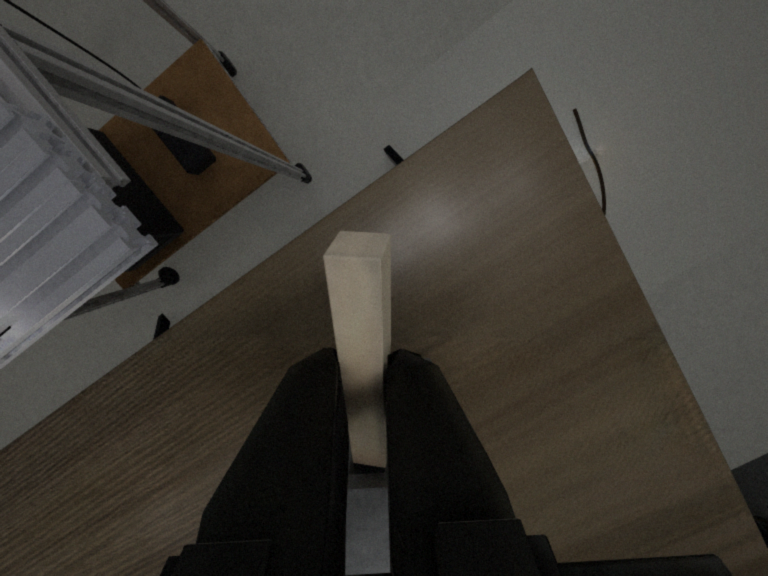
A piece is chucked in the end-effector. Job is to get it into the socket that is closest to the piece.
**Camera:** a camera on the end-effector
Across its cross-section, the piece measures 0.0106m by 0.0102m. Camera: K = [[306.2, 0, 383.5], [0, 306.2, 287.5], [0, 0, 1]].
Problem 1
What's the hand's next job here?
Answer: Tilt the piece's back end 20° away from the camera, pivoting on its leading end. Turn it 11° counterclockwise, as seen from its back end. Move the piece 1.7 mm left and 2.7 mm away from the camera. Then guide it straight in.

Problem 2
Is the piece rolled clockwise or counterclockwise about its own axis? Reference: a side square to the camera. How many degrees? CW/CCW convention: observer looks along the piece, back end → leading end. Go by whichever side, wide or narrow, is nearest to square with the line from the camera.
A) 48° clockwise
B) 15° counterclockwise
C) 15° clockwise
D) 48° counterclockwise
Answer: C

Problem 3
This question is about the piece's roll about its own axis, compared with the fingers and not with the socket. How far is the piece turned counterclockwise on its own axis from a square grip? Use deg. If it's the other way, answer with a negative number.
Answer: -12
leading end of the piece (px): (372, 448)
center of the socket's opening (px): (368, 458)
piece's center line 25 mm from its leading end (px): (369, 397)
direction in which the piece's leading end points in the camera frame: [0.02, 0.83, 0.56]
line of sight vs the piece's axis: 28°
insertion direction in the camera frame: [0.05, 0.97, 0.24]
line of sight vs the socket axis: 47°
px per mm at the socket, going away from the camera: 2.4
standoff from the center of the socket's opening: 6.2 mm
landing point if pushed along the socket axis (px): (374, 464)
